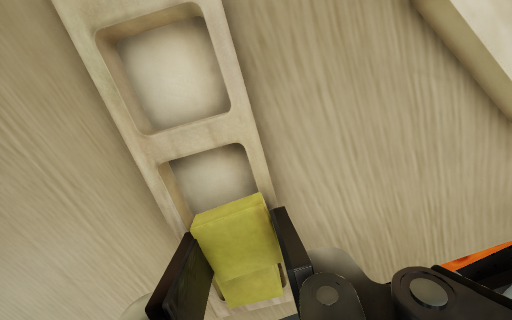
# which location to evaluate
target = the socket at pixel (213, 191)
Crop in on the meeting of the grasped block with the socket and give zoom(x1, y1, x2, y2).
zoom(130, 90, 350, 310)
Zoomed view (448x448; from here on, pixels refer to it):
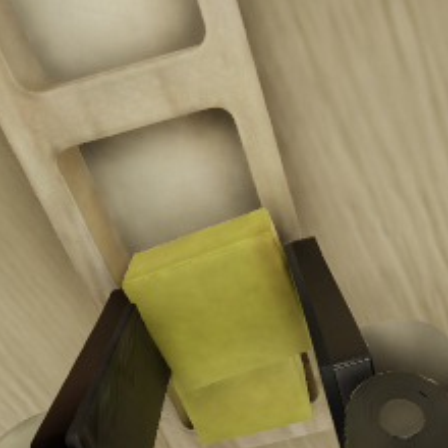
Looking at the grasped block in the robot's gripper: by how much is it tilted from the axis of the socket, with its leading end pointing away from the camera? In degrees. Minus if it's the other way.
0
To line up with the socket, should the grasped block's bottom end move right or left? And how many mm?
left, 15 mm
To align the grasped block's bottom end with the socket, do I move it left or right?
left
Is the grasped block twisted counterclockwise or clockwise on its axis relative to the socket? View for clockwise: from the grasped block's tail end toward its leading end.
counterclockwise
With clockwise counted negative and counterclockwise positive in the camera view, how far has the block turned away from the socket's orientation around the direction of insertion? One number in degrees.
+5°
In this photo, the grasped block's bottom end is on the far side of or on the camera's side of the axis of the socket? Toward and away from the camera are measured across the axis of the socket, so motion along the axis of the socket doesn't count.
far side
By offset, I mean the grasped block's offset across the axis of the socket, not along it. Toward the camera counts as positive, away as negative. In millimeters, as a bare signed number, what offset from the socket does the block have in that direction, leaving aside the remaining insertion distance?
-16
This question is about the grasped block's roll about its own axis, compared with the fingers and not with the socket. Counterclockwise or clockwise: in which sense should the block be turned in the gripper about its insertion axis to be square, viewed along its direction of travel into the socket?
Clockwise
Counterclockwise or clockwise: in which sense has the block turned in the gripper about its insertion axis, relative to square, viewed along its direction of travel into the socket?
Counterclockwise
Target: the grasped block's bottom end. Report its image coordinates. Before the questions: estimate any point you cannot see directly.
(224, 284)
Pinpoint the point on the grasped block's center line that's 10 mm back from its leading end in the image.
(224, 316)
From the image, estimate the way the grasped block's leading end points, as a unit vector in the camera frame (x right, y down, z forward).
[-0.07, -0.32, 0.94]
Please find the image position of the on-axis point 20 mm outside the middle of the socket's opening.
(151, 261)
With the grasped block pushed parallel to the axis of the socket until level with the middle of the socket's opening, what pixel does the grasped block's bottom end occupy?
(225, 272)
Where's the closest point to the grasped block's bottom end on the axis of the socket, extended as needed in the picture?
(166, 216)
